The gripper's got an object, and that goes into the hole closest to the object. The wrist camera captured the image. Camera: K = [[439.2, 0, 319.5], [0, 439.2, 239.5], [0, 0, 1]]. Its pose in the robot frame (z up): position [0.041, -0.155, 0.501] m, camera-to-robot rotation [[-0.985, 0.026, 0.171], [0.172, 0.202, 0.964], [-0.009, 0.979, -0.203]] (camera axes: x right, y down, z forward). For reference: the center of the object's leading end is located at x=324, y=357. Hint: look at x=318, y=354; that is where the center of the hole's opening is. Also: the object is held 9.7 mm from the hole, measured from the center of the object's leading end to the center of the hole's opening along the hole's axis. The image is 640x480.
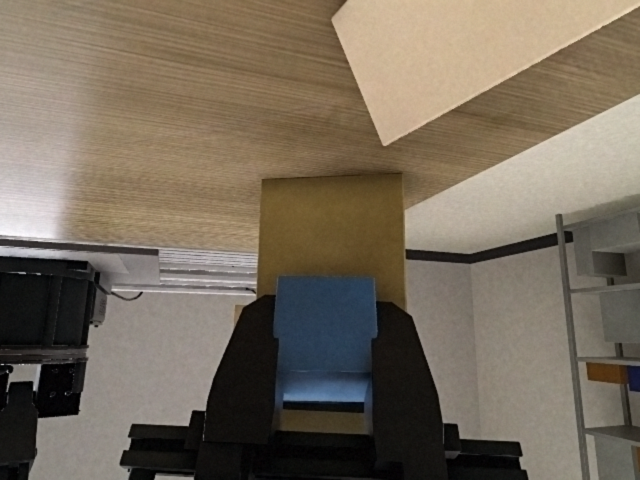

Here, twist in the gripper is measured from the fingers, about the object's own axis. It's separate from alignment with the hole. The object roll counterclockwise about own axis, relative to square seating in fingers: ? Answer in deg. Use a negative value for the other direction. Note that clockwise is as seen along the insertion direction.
1.4
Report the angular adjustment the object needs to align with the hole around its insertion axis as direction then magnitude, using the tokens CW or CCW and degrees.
CW 1.8
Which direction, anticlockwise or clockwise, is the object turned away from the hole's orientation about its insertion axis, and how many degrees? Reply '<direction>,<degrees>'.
anticlockwise,1.8
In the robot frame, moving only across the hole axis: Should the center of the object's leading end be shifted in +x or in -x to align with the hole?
+x
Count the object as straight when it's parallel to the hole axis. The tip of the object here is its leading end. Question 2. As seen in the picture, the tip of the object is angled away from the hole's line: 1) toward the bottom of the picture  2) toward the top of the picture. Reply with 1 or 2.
1
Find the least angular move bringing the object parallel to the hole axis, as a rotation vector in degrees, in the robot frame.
[-23, 0, 9]
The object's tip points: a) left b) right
a
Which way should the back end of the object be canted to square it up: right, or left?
It should be canted left.
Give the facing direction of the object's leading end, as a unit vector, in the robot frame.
[0.16, 0.91, 0.39]
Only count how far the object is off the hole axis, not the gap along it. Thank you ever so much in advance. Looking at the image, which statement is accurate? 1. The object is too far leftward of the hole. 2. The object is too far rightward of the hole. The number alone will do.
2
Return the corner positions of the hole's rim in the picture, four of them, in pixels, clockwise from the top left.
x=275, y=308, x=365, y=308, x=365, y=405, x=272, y=401
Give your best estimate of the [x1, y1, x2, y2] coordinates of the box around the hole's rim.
[272, 308, 365, 405]
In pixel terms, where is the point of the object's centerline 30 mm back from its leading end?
x=325, y=321
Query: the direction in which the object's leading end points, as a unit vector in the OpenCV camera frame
[0.00, 0.57, 0.82]
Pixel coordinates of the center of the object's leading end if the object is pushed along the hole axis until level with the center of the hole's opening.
x=328, y=355
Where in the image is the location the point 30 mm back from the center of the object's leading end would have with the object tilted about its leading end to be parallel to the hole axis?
x=306, y=363
